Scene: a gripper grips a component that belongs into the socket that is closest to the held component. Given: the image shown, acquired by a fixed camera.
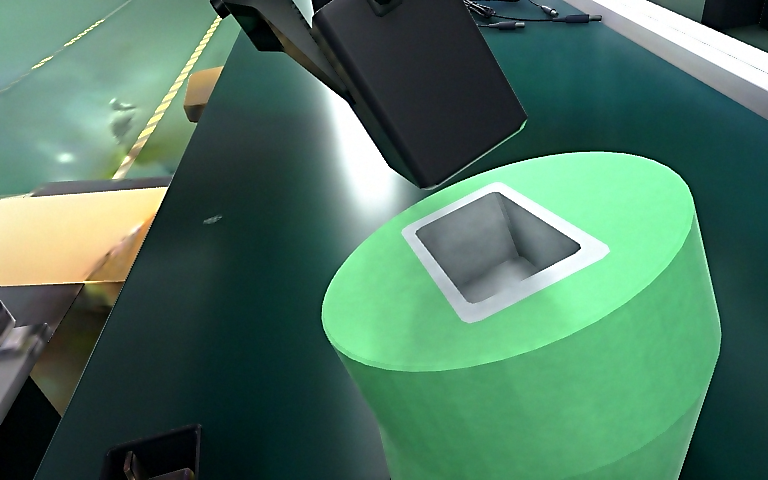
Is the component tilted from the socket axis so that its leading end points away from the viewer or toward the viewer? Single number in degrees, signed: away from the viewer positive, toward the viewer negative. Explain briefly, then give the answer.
If it were straight, the component would be seen about 73° from end-on
It's seen about 79° from end-on
Its tail end leans 79 - 73 = 6° away from the viewer, so its leading end points toward the viewer
Answer: -6

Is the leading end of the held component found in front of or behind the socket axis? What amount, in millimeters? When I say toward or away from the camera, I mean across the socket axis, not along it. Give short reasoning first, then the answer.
Leading end at [449, 150], socket at [485, 238]
Gap along the axis ≈ 25.5 mm
Pushed straight in, it lands at [485, 238]
Its miss has a component of 0.2 px away from the viewer
Scale that way ≈ 1.72 px/mm
Offset = 0.2 / 1.72 = 0.1 mm
Answer: behind, 0.1 mm

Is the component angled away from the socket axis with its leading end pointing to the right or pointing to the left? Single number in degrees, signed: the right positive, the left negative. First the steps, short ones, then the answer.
Leading end at [449, 150]
30 mm back along its center line: [382, 40]
If it were straight, that would be at [400, 30]
The difference has a component of 21.3 px to the left
At about 4.51 px/mm, that's 21.3 / 4.51 = 4.7 mm
Its tail end leans asin(4.7 / 30) = 9° that way, so its leading end points to the right
Answer: +9

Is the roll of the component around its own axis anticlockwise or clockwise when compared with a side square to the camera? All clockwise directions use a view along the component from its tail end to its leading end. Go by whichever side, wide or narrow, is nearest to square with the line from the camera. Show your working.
Across its leading end, its midline runs from [405, 181] to [494, 120]
Square to the camera, that would run from [404, 179] to [497, 121]
So it's rolled about 10° anticlockwise
Answer: anticlockwise
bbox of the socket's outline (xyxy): [413, 189, 586, 306]
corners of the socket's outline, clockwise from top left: [413, 231], [495, 189], [586, 248], [471, 306]
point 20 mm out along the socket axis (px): [458, 170]
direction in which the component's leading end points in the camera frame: [0.54, 0.80, 0.26]
